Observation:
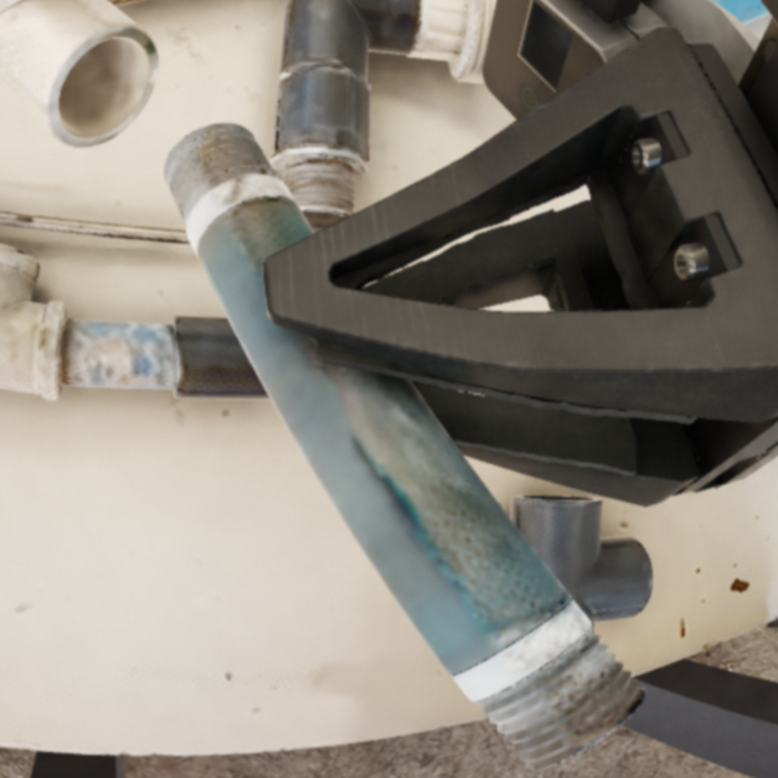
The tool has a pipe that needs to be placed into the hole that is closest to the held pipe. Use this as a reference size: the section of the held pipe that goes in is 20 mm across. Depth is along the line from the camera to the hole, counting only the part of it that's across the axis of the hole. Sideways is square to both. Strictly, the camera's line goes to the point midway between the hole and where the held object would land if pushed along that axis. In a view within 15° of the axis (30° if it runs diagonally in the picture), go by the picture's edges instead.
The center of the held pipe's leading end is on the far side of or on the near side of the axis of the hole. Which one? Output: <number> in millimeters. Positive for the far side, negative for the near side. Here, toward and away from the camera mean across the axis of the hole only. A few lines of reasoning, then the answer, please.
Leading end at [210, 159], hole at [105, 88]
Gap along the axis ≈ 17.7 mm
Pushed straight in, it lands at [155, 113]
Its miss has a component of 54.5 px to the far side
Scale that way ≈ 3.14 px/mm
Offset = 54.5 / 3.14 = 17.4 mm
=> +17.4
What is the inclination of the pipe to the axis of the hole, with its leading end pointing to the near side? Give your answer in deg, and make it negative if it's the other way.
-9
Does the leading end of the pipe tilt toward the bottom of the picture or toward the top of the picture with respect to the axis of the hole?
Up
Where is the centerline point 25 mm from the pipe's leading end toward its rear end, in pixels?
[261, 256]
